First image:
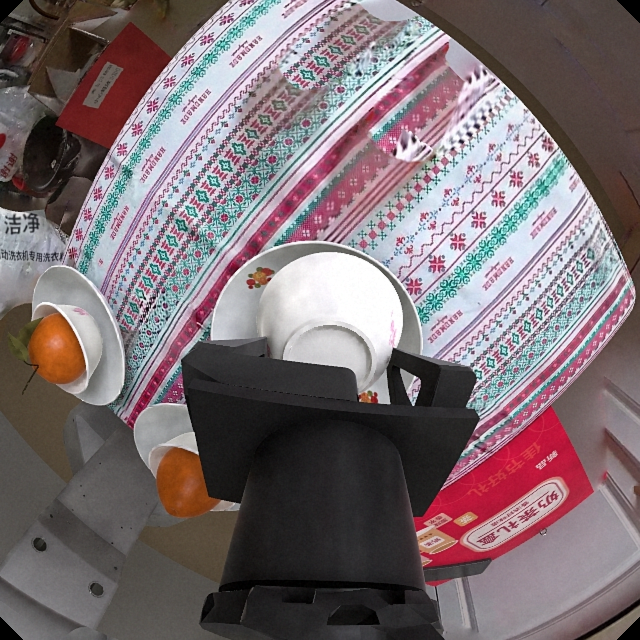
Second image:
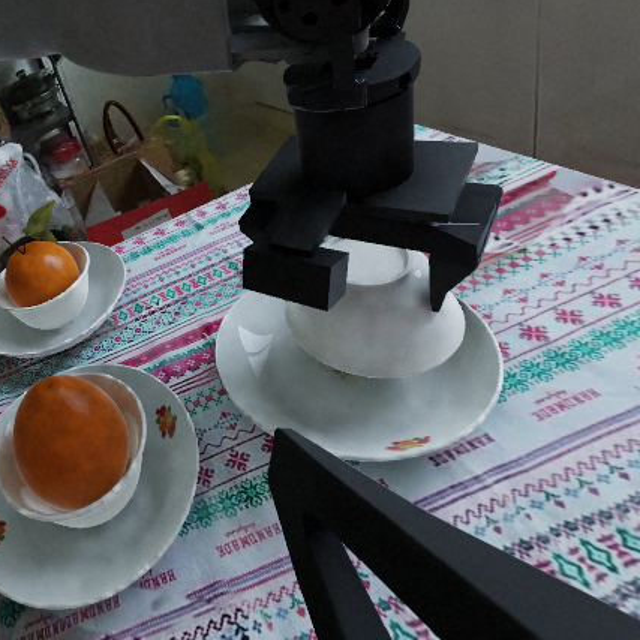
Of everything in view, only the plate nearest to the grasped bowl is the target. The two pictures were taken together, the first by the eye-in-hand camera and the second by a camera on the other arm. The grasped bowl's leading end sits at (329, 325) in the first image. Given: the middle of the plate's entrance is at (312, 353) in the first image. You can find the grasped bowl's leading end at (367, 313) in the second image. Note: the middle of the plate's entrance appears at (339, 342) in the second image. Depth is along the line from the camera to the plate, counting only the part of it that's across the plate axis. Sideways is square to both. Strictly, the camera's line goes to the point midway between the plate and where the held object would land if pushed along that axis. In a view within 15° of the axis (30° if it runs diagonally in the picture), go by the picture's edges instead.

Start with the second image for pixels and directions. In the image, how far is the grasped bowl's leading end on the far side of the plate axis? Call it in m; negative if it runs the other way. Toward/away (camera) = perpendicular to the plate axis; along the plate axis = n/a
+0.0218
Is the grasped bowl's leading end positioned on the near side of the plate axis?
no
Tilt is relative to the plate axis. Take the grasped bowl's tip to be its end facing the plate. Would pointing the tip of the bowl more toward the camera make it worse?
No
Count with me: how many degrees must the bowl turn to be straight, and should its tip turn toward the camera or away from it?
4 degrees, toward the camera.
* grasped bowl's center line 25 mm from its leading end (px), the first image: (329, 339)
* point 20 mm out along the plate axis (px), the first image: (309, 365)
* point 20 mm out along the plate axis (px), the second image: (335, 322)
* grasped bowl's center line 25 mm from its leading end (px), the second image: (366, 289)
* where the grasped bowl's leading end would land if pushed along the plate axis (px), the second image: (368, 319)
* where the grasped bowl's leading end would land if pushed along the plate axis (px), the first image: (330, 322)
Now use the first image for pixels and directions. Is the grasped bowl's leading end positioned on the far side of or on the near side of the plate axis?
near side
